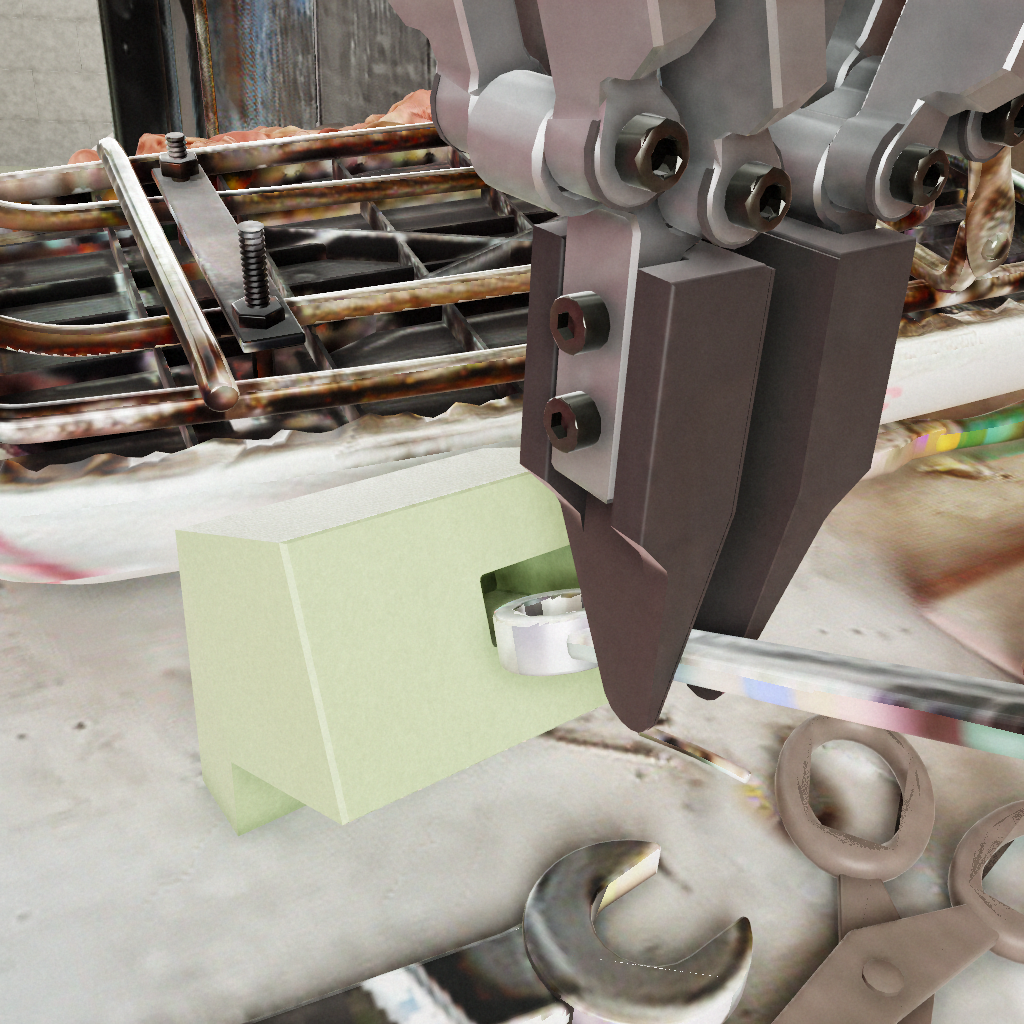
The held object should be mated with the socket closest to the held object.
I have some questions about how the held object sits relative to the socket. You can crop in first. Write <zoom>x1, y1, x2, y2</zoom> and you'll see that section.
<zoom>190, 280, 820, 910</zoom>
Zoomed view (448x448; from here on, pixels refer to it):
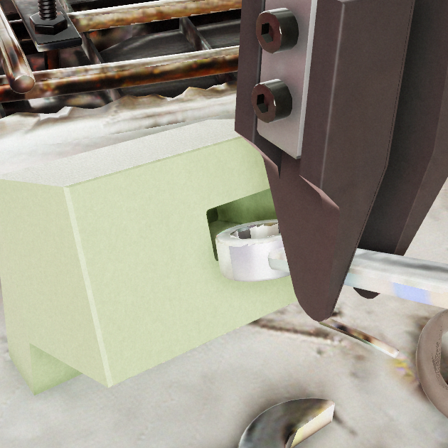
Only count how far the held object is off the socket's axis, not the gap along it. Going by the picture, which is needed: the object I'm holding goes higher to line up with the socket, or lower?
higher
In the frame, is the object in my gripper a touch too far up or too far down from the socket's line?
down
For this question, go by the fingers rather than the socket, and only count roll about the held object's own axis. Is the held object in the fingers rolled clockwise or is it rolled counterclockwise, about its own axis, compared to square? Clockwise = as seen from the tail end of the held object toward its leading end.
clockwise
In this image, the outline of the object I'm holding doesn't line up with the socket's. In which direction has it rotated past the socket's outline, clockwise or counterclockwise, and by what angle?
Clockwise, 3°.
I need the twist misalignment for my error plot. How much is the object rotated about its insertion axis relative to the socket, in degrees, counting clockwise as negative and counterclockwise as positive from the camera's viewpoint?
-3°
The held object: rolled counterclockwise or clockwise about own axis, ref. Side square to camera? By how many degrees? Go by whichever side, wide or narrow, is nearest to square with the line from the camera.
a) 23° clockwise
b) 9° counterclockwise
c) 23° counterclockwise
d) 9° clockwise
c
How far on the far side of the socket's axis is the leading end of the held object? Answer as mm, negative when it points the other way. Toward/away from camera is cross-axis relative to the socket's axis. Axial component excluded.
-5.2
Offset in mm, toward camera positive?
5.2 mm
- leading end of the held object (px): (236, 243)
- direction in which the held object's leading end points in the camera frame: [-0.58, -0.03, 0.81]
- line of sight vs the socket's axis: 38°
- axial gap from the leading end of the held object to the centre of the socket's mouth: 3.0 mm
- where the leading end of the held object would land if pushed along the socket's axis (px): (228, 242)
